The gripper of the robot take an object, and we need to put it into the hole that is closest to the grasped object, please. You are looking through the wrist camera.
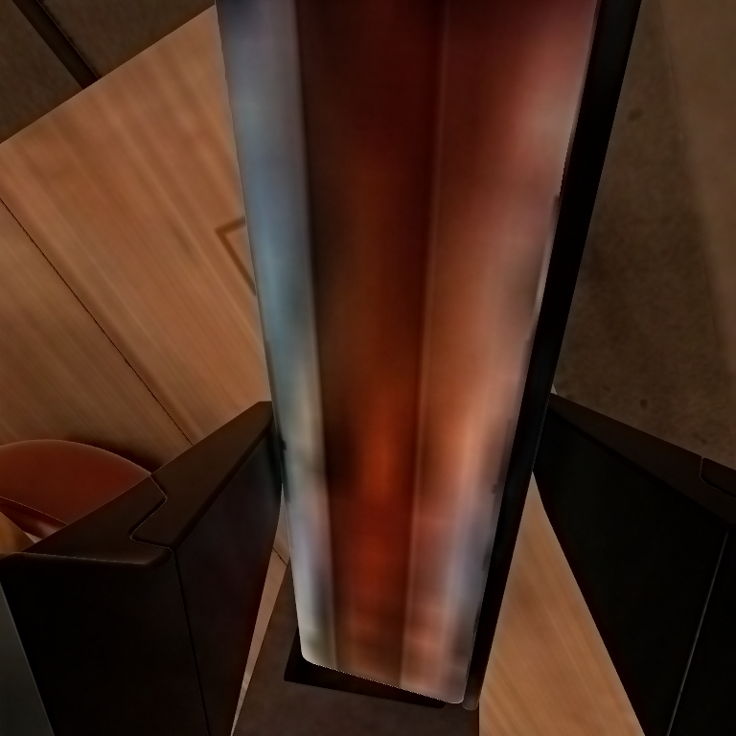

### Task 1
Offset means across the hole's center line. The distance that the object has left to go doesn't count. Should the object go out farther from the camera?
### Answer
Yes
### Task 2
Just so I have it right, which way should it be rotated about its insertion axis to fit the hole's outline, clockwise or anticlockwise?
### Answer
Anticlockwise
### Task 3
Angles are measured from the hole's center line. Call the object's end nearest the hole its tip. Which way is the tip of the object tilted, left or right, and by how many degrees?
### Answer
Right, 2 degrees
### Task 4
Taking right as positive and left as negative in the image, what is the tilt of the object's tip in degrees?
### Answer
2°
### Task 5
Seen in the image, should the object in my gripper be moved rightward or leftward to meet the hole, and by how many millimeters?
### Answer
Leftward, 9.1 mm
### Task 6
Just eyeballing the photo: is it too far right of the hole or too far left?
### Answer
It's too far right.
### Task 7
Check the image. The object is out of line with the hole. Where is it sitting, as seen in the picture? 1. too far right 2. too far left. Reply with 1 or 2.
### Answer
1
